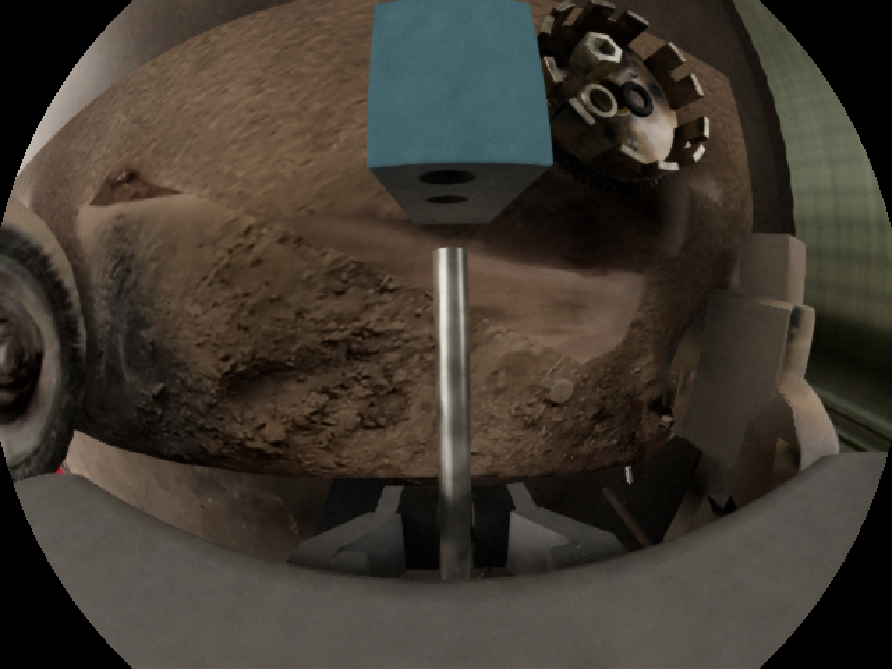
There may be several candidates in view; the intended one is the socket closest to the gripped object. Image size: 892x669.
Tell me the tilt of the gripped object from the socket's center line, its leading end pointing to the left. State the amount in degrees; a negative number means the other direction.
-0.2
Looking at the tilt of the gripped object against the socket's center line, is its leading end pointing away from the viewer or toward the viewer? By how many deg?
13.6° away
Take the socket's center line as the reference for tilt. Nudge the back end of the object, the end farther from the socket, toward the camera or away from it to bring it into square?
Away from it
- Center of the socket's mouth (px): x=447, y=177
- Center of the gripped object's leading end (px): x=450, y=252
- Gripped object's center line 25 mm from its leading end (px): x=452, y=350
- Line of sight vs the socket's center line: 74.3°
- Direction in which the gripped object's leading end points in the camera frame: [-0.02, -1.00, 0.01]
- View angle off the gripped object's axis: 74.3°
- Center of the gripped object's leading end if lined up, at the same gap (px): x=449, y=252
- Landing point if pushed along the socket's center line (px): x=447, y=177
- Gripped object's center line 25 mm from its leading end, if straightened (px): x=452, y=347
